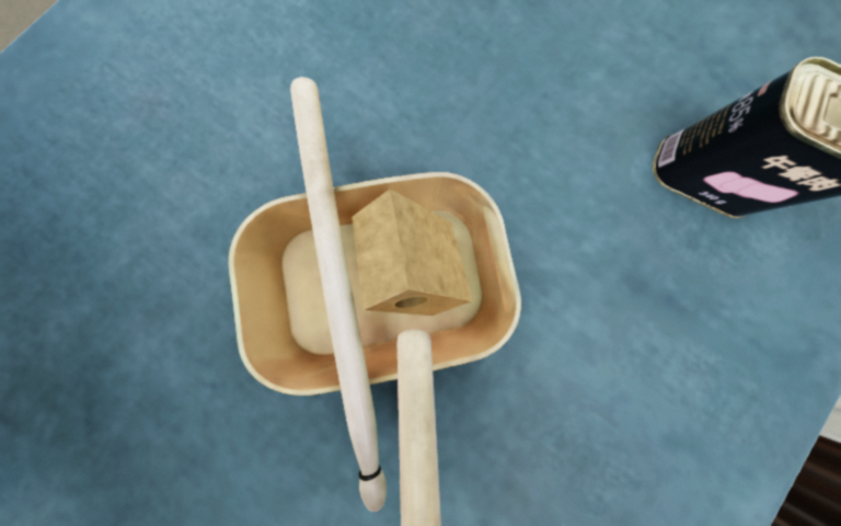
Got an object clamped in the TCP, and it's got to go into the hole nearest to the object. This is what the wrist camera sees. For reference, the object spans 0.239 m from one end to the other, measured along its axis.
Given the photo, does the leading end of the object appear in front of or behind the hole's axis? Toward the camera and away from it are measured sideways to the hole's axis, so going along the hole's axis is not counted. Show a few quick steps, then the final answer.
Leading end at [413, 331], hole at [411, 302]
Gap along the axis ≈ 16.3 mm
Pushed straight in, it lands at [407, 297]
Its miss has a component of 5.3 px toward the viewer
Scale that way ≈ 0.55 px/mm
Offset = 5.3 / 0.55 = 9.6 mm
So: In front

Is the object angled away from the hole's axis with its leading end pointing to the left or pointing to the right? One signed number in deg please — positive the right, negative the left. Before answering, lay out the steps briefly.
Leading end at [413, 331]
50 mm back along its center line: [417, 458]
If it were straight, that would be at [436, 455]
The difference has a component of 19.2 px to the left
At about 2.53 px/mm, that's 19.2 / 2.53 = 7.6 mm
Its rear end leans asin(7.6 / 50) = 9° that way, so its leading end points to the right
So: +9

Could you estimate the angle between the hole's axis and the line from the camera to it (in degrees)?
75

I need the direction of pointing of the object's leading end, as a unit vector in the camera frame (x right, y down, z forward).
[-0.04, -0.92, 0.39]
